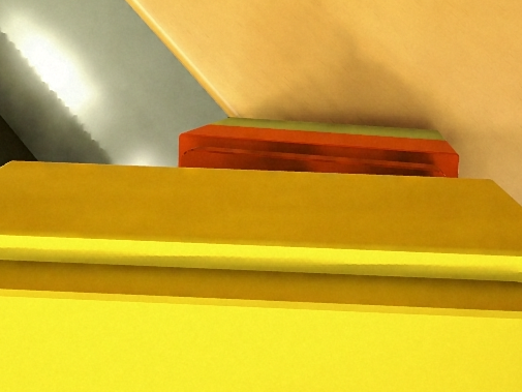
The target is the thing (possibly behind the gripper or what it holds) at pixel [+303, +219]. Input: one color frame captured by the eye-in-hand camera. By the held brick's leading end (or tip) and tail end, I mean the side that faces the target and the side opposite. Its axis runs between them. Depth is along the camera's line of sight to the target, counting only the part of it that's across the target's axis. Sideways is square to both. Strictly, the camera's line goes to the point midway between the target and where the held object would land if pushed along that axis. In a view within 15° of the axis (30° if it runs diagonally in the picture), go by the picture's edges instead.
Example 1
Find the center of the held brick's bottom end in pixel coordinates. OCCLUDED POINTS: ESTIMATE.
x=247, y=277
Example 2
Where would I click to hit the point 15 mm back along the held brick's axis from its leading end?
x=234, y=359
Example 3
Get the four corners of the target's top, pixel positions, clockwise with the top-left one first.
x=178, y=147, x=450, y=169, x=442, y=299, x=176, y=262
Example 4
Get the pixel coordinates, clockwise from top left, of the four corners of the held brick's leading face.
x=9, y=159, x=493, y=177, x=466, y=385, x=28, y=365
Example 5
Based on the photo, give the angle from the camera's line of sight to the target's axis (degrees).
21°
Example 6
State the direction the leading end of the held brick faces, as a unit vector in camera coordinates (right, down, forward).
[0.03, -0.20, 0.98]
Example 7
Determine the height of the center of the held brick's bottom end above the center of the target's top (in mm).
38.0 mm
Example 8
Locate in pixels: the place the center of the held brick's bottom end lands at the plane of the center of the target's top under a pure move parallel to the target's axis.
x=296, y=200
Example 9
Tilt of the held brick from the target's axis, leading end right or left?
Left
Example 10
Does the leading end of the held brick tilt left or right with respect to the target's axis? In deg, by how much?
Left, 14°
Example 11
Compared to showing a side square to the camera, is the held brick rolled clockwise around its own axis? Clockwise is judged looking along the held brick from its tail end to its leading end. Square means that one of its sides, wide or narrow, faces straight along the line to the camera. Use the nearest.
No
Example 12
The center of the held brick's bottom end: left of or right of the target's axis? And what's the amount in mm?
Left, 3.3 mm
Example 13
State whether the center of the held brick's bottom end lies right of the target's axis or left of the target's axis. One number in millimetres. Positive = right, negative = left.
-3.3
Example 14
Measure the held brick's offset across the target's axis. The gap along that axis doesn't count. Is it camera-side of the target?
Yes.
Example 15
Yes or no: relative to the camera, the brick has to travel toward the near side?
No
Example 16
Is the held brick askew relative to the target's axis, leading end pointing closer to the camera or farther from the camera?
Closer
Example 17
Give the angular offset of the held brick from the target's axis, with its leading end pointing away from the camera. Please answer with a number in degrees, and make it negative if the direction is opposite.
-2
